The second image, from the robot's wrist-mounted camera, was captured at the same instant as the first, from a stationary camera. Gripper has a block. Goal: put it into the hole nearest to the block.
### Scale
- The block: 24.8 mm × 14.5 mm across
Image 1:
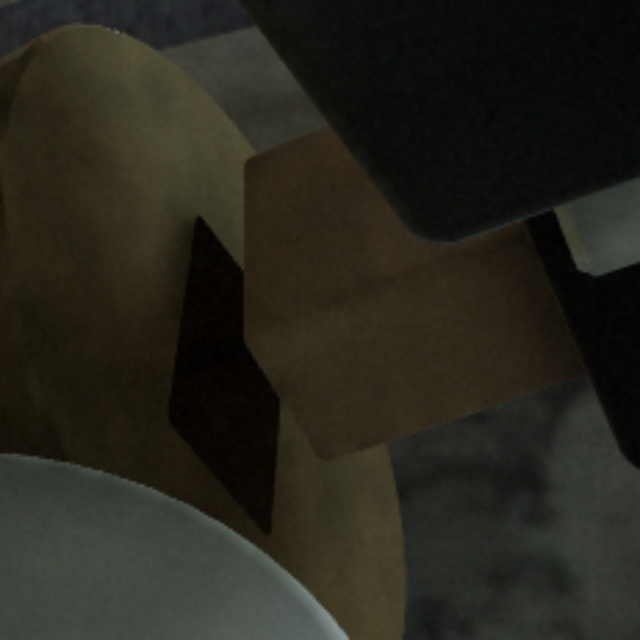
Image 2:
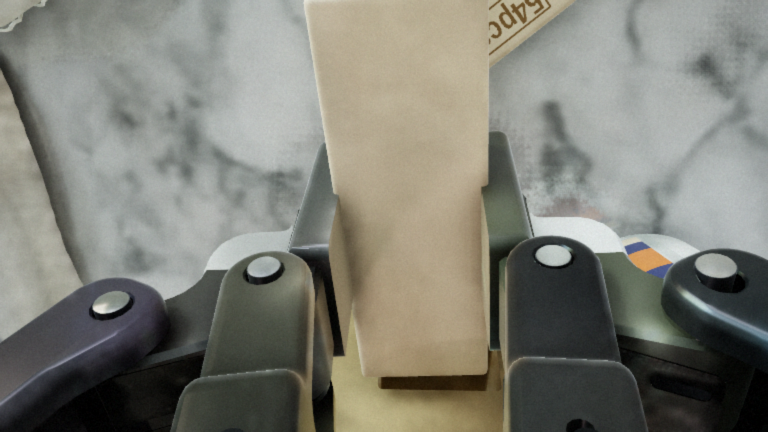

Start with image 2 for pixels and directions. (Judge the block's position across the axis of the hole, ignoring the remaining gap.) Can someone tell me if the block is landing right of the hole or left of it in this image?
It's landing left of it.

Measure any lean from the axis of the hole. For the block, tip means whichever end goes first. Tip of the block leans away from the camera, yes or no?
No

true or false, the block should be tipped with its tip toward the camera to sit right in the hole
false

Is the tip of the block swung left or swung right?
It's swung right.

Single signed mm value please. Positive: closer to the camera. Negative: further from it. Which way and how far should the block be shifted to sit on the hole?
-2.0
